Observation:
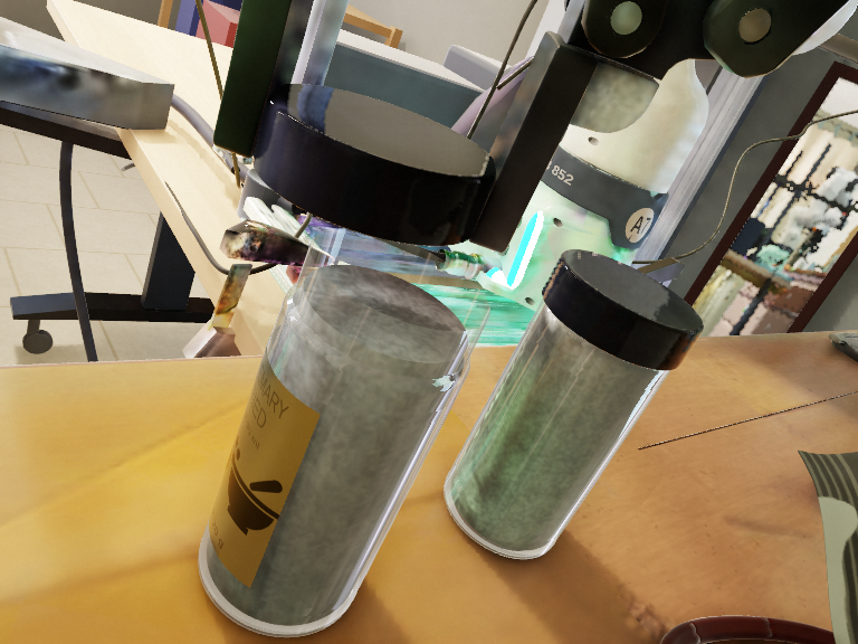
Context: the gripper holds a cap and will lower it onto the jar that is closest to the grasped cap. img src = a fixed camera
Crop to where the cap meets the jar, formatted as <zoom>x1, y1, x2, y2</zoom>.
<zoom>30, 0, 490, 460</zoom>
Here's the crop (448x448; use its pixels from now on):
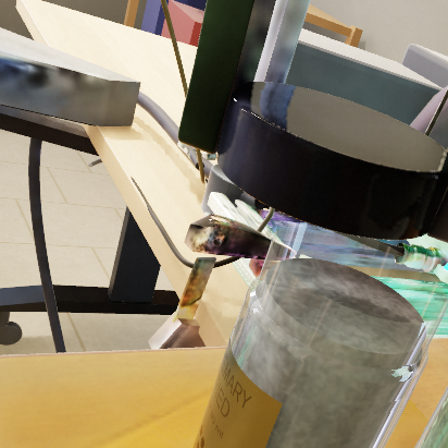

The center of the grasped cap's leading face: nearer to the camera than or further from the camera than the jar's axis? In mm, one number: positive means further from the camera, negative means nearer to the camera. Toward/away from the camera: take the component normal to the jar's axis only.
0.7

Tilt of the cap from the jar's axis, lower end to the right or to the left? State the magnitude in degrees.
Right, 3.3°

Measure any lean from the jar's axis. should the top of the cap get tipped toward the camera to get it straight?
no
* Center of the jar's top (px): (348, 302)
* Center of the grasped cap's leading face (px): (329, 186)
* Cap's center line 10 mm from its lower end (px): (343, 138)
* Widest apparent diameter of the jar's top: 171 px
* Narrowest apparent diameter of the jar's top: 74 px
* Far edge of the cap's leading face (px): (344, 159)
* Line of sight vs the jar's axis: 64.3°
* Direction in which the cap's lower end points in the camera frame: [-0.32, 0.83, 0.46]
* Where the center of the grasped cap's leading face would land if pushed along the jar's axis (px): (294, 279)
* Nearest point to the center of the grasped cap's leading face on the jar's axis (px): (386, 212)
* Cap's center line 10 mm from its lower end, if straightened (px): (346, 139)
